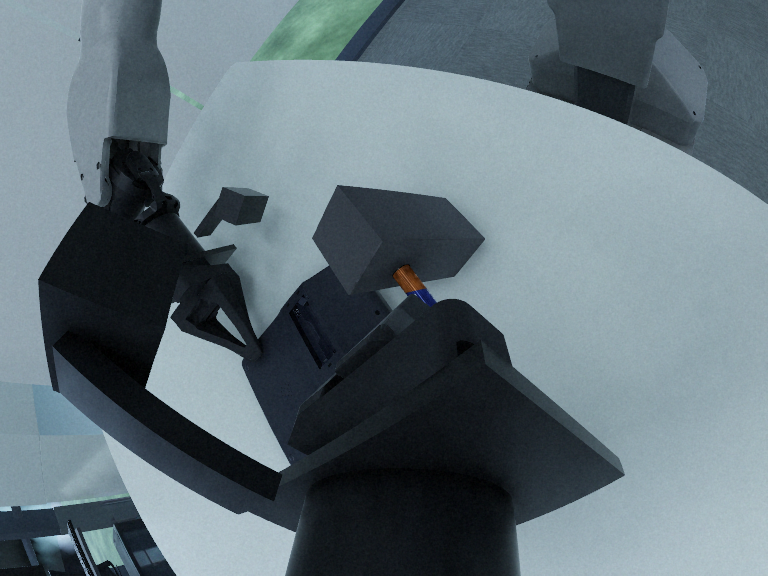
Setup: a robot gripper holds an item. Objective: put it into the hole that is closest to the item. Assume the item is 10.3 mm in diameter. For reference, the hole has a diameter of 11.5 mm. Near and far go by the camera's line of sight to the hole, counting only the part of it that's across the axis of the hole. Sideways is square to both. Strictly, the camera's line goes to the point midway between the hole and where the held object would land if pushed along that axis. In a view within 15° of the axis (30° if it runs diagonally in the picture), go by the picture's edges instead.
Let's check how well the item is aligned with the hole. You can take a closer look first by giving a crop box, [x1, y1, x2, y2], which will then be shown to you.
[350, 230, 450, 330]
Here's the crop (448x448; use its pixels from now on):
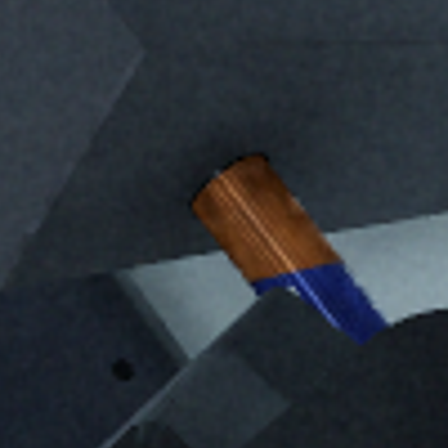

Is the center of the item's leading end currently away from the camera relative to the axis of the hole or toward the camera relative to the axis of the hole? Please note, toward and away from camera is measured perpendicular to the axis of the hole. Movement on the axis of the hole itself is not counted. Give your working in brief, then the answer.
Leading end at (220, 174), hole at (229, 187)
Gap along the axis ≈ 0.5 mm
Pushed straight in, it lands at (218, 171)
Its miss has a component of 19.3 px toward the camera
Scale that way ≈ 3.64 px/mm
Offset = 19.3 / 3.64 = 5.3 mm
Answer: Toward

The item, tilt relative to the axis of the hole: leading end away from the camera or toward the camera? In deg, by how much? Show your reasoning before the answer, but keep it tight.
If it were straight, the item would be seen about 64° from end-on
It's seen about 75° from end-on
Its tail end leans 75 - 64 = 11° away from the camera, so its leading end points toward the camera
Answer: Toward, 11 degrees

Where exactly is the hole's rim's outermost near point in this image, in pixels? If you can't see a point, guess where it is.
(216, 170)

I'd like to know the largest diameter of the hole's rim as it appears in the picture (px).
96 px

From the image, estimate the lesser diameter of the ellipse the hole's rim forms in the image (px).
41 px

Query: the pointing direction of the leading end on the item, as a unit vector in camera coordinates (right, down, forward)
[-0.58, -0.78, 0.24]

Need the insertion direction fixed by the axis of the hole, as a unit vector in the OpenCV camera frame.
[-0.53, -0.74, 0.42]

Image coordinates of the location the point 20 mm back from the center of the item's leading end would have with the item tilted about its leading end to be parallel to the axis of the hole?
(320, 303)
